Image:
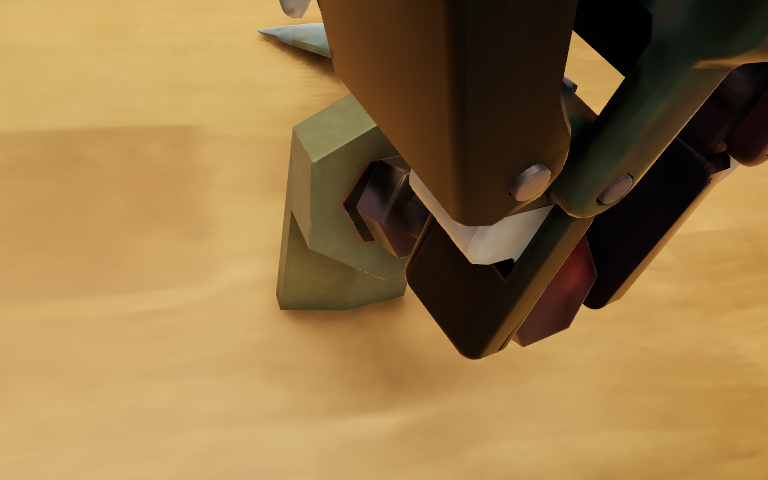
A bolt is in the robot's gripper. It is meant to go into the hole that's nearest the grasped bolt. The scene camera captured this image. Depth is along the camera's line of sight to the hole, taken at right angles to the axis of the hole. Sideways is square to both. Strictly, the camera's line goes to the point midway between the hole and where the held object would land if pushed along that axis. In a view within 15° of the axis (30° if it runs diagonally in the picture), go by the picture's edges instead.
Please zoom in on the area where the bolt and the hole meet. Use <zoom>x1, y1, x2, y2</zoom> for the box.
<zoom>250, 50, 600, 400</zoom>
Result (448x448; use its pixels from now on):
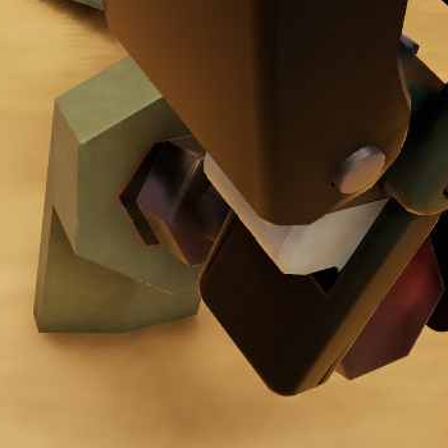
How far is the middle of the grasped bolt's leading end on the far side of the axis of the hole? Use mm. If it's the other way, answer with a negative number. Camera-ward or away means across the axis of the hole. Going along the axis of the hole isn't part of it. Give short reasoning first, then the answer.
Leading end at (187, 185), hole at (182, 193)
Gap along the axis ≈ 4.1 mm
Pushed straight in, it lands at (179, 175)
Its miss has a component of 16.0 px towards the camera
Scale that way ≈ 4.7 px/mm
Offset = 16.0 / 4.7 = 3.4 mm
Answer: -3.4
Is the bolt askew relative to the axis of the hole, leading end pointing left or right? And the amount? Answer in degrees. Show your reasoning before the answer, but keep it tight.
Leading end at (187, 185)
30 mm back along its center line: (302, 256)
If it were straight, that would be at (253, 277)
The difference has a component of 53.4 px right
At about 6.74 px/mm, that's 53.4 / 6.74 = 7.9 mm
Its back end leans asin(7.9 / 30) = 15° that way, so its leading end points left
Answer: Left, 15°
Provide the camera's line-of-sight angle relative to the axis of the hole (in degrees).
34°
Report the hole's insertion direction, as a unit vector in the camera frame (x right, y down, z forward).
[-0.31, -0.50, 0.81]
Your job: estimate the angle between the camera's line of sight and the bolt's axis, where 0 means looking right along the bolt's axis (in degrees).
43°
